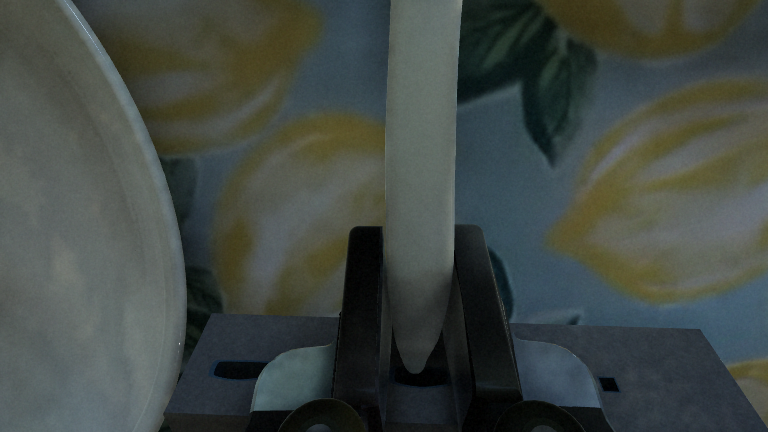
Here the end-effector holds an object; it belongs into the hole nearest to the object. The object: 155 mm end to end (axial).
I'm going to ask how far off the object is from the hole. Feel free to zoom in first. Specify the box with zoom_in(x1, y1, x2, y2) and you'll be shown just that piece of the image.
zoom_in(330, 230, 520, 420)
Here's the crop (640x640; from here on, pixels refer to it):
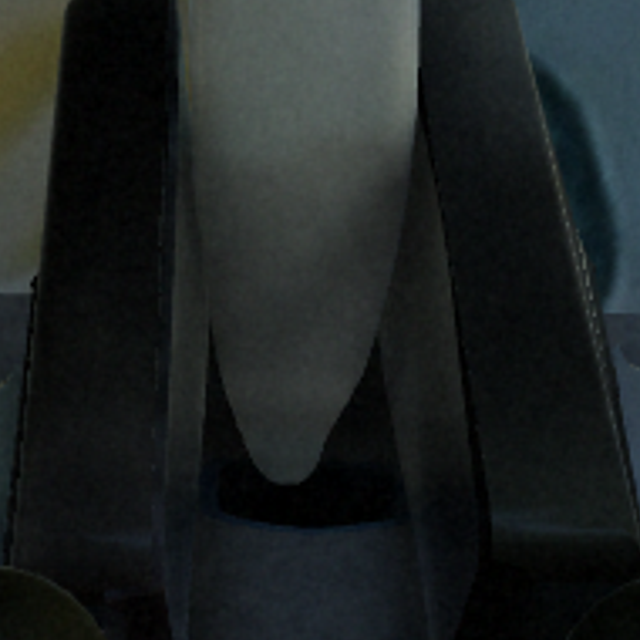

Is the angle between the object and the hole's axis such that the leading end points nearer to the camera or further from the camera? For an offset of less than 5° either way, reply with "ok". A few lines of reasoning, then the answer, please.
If it were straight, the object would be seen about 35° from end-on
It's seen about 37° from end-on
Its rear end leans 37 - 35 = 2° further from the camera, so its leading end points nearer to the camera
=> ok

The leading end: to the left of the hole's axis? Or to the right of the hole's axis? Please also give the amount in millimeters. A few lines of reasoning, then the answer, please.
Leading end at x=284, y=466, hole at x=307, y=496
Gap along the axis ≈ 0.8 mm
Pushed straight in, it lands at x=284, y=473
Its miss has a component of 25.1 px to the left
Scale that way ≈ 15.55 px/mm
Offset = 25.1 / 15.55 = 1.6 mm
=> Left, 1.6 mm

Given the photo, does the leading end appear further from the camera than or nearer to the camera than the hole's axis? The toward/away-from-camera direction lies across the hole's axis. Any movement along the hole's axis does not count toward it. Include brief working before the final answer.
Leading end at x=284, y=466, hole at x=307, y=496
Gap along the axis ≈ 0.8 mm
Pushed straight in, it lands at x=284, y=473
Its miss has a component of 20.9 px further from the camera
Scale that way ≈ 13.52 px/mm
Offset = 20.9 / 13.52 = 1.5 mm
=> Further
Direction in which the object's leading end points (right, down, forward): [0.01, 0.83, 0.56]
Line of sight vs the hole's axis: 34°
